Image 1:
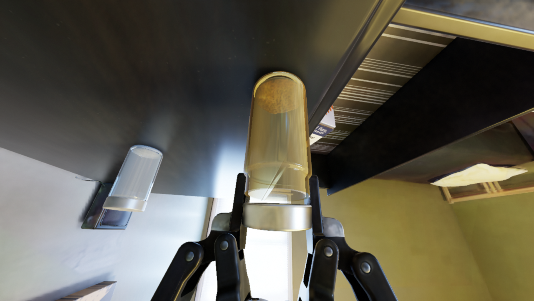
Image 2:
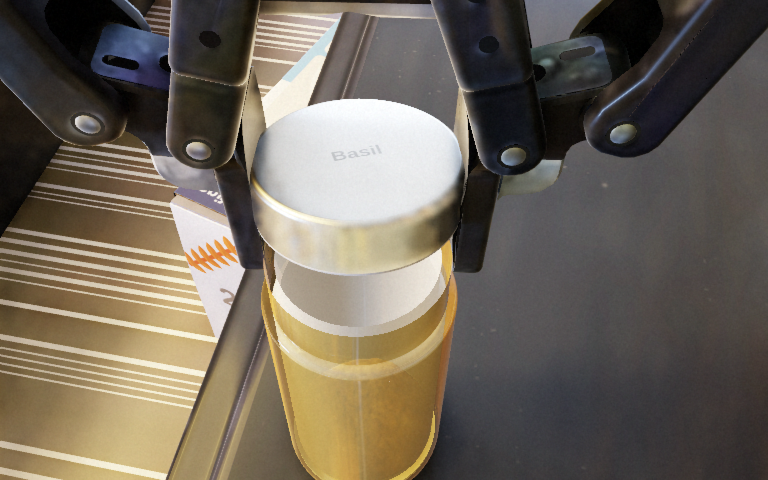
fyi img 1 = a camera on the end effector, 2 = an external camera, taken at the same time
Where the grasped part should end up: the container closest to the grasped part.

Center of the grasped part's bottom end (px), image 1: [277, 203]
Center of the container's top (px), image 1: [277, 177]
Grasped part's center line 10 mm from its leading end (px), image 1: [276, 220]
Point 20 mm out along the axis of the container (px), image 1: [276, 211]
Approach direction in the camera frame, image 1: [0.05, -0.89, 0.45]
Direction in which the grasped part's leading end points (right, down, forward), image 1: [0.03, -0.96, 0.28]
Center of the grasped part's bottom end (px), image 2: [358, 204]
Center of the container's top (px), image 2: [359, 286]
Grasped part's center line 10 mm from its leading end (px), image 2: [356, 166]
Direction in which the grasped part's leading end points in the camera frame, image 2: [0.00, 0.75, 0.67]
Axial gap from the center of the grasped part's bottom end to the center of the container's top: 14.1 mm
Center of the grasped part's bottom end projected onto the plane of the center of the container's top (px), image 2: [359, 244]
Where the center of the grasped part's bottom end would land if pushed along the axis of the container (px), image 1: [277, 182]
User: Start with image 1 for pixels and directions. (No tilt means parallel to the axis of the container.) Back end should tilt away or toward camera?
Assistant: toward
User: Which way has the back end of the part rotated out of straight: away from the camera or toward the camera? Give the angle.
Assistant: Away from the camera, 10°
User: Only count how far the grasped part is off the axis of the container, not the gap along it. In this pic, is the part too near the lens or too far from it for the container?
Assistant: Too far
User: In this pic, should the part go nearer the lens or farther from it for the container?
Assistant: Nearer
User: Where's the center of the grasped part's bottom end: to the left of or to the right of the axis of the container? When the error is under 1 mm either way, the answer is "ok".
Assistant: ok
